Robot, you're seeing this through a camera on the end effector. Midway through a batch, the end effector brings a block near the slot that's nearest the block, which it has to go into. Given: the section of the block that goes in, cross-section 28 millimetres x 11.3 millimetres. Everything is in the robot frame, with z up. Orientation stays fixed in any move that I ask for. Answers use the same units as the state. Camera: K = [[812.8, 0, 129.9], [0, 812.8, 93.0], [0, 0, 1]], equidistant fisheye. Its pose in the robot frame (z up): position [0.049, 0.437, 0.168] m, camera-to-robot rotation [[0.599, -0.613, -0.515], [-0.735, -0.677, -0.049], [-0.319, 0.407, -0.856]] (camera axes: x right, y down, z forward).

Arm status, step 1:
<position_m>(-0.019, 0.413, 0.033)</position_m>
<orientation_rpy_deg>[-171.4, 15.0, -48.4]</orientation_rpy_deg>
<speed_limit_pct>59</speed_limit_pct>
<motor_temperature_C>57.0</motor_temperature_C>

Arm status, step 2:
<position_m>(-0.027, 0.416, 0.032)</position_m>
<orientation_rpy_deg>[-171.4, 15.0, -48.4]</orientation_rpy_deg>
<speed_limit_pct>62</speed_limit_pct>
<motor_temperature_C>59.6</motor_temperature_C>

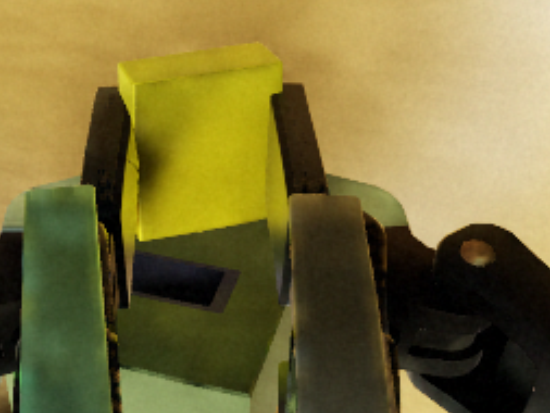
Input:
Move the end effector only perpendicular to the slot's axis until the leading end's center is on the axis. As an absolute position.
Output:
(-0.034, 0.424, 0.029)

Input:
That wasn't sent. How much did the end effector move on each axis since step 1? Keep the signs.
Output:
(-0.008, 0.003, -0.001)

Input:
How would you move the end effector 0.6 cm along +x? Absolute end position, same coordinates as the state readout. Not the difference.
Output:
(-0.021, 0.416, 0.032)
